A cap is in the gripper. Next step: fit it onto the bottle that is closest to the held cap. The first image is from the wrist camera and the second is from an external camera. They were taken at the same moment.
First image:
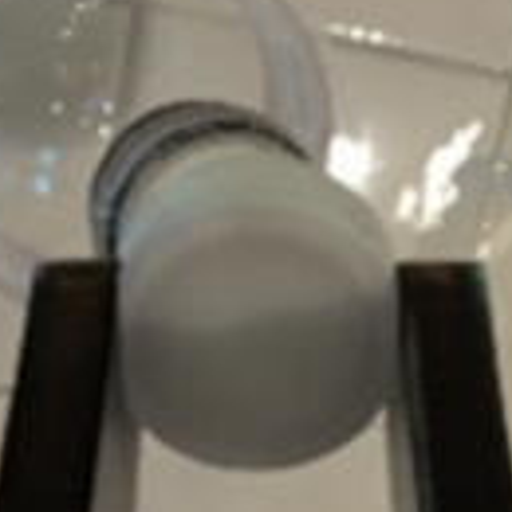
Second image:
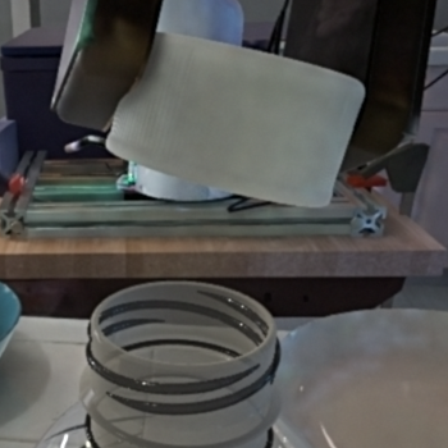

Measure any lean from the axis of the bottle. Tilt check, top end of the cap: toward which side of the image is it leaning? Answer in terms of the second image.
Right

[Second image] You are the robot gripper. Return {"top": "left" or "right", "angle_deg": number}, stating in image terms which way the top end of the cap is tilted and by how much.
{"top": "right", "angle_deg": 13}
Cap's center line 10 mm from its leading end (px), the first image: (255, 332)
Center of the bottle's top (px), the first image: (231, 246)

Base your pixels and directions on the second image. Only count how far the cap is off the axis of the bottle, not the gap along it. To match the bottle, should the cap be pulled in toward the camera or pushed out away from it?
Pushed out

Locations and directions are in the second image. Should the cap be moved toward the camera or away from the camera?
away from the camera
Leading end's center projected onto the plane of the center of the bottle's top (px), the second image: (204, 323)
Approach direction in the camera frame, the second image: [0.03, 0.90, 0.44]
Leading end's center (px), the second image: (214, 173)
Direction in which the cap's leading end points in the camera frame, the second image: [-0.22, 0.91, 0.34]
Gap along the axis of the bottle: 20 mm

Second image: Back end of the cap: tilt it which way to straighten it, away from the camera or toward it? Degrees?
Toward the camera, 9°

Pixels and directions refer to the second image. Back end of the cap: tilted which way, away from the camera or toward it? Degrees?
Away from the camera, 9°
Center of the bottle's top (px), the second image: (182, 318)
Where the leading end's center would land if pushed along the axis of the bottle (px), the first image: (207, 232)
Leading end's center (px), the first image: (255, 286)
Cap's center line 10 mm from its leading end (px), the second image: (241, 84)
